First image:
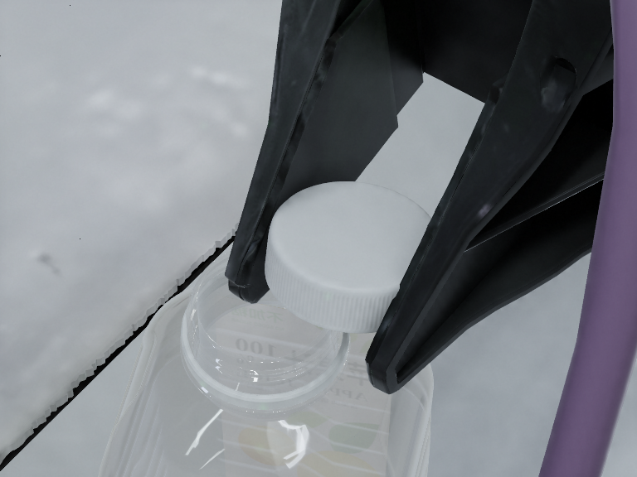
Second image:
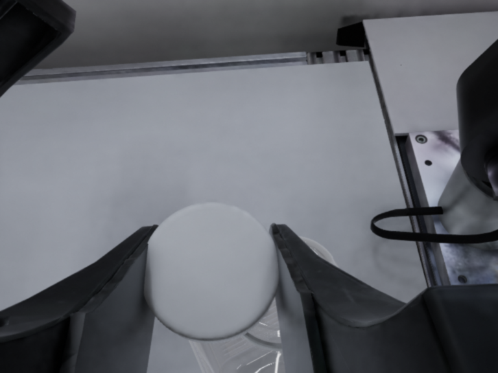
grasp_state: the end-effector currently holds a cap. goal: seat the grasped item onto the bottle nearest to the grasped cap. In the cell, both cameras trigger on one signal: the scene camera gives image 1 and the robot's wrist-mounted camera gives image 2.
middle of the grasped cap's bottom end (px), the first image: [350, 274]
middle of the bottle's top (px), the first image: [264, 301]
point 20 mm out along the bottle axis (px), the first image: [262, 252]
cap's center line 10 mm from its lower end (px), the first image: [354, 241]
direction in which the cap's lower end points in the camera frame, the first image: [-0.09, 0.76, 0.65]
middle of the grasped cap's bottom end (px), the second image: [212, 274]
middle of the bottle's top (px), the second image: [279, 278]
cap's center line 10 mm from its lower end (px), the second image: [210, 268]
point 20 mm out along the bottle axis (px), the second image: [278, 252]
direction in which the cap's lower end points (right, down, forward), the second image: [-0.02, 0.36, 0.93]
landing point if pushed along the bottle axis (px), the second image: [220, 300]
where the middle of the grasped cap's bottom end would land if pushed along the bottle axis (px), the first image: [349, 327]
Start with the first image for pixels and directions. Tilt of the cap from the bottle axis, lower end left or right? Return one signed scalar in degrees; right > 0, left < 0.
-5
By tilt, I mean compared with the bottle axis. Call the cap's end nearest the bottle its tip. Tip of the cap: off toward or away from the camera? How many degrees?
Toward, 13°
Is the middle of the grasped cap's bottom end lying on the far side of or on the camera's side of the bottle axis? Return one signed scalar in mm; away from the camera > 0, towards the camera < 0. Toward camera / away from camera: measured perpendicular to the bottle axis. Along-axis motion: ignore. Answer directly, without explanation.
-7
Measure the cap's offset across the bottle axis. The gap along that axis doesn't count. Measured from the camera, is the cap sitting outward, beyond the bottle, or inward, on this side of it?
Inward
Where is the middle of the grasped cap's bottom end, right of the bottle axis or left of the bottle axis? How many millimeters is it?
right, 20 mm
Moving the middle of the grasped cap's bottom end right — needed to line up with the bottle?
no
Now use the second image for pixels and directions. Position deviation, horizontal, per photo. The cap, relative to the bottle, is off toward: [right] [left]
Left
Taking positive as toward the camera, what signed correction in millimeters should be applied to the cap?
-4 mm
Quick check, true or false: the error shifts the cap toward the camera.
True
